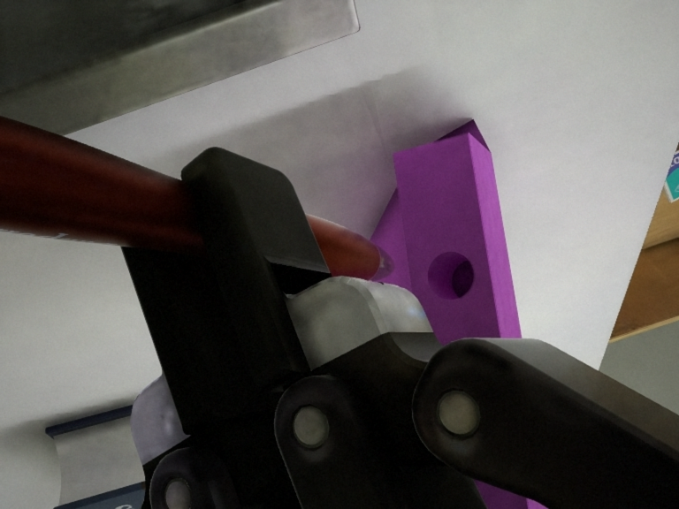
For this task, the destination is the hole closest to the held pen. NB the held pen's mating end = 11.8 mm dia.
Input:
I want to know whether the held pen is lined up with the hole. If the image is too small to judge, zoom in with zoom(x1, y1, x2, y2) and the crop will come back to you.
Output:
zoom(250, 180, 480, 410)
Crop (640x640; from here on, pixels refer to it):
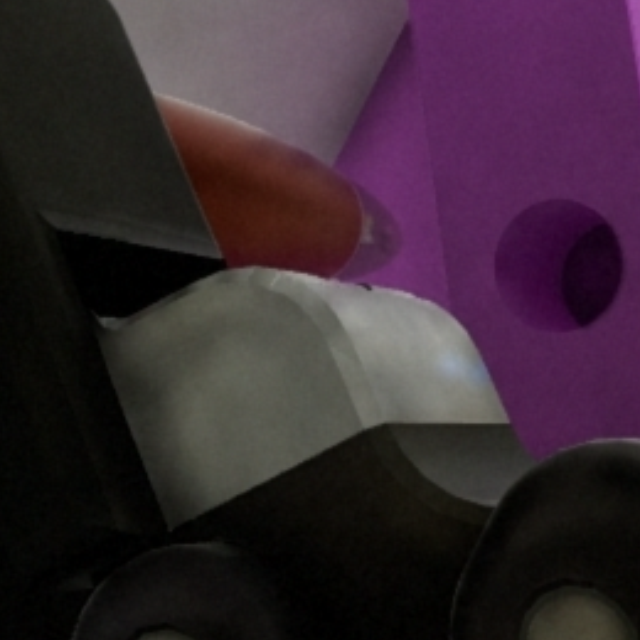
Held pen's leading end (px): (385, 242)
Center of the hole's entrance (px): (557, 265)
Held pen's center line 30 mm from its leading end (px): (227, 202)
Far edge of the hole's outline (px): (495, 251)
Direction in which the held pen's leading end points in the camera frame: [0.47, 0.12, 0.88]
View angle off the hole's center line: 18°
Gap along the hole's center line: 32 mm
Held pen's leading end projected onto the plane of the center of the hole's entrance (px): (504, 268)
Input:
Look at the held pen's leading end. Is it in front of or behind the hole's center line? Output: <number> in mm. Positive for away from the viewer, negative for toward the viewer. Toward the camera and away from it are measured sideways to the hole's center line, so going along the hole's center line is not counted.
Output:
6
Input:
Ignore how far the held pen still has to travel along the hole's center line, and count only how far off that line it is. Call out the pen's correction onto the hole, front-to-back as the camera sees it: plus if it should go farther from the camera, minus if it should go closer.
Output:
-6 mm
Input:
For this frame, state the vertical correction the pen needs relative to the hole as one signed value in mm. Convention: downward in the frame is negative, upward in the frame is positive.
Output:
+2 mm
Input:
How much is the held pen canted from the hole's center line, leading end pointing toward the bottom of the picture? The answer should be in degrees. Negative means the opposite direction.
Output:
1
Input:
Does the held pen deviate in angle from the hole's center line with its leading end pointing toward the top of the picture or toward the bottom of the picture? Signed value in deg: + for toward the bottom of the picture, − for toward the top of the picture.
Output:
1
